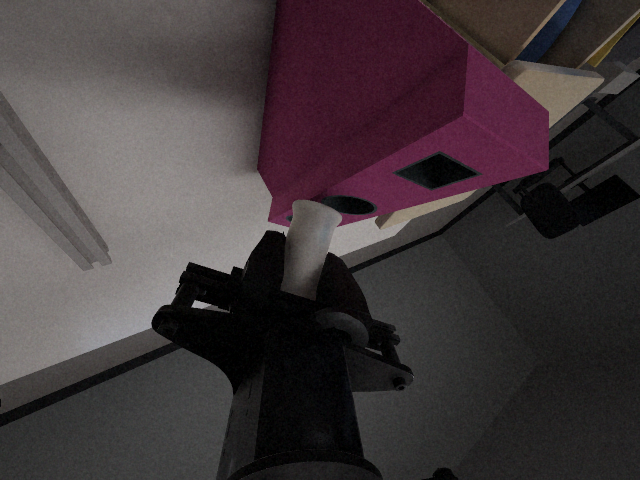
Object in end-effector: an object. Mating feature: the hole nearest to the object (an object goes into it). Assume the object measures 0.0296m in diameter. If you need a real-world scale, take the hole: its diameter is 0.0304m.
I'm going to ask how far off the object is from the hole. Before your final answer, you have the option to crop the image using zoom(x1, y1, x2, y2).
zoom(200, 100, 420, 320)
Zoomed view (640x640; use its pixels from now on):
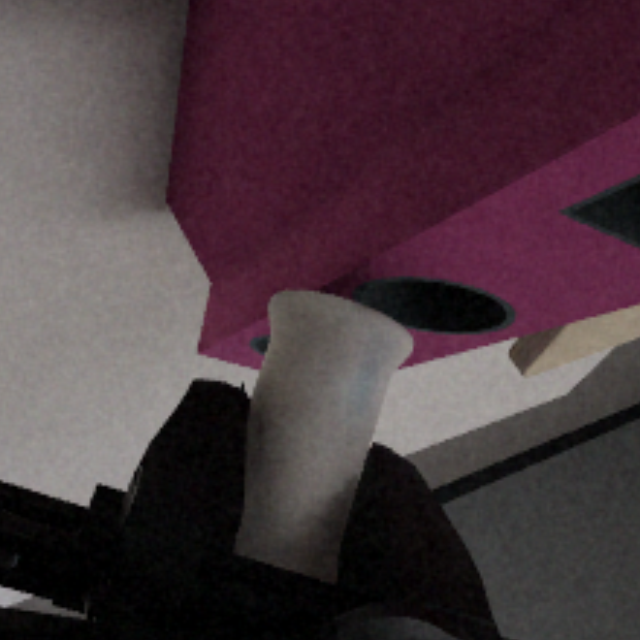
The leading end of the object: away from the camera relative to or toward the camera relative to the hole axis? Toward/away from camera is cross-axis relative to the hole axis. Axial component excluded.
Toward
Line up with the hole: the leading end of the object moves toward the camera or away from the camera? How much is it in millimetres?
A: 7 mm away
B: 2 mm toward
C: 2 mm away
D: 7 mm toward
A
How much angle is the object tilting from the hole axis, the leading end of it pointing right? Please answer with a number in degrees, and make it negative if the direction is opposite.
7
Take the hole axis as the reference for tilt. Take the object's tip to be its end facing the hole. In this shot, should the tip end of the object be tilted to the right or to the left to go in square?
It should be tilted to the left.
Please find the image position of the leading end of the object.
(342, 321)
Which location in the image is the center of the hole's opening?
(433, 308)
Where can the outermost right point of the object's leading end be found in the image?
(414, 342)
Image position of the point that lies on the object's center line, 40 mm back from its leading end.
(280, 515)
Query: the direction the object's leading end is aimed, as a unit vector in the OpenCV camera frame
[0.29, -0.94, 0.19]
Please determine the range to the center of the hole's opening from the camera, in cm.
16.6 cm
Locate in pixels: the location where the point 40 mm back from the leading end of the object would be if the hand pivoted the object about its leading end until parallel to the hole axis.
(307, 522)
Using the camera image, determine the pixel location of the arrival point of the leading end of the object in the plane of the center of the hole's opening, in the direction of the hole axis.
(349, 283)
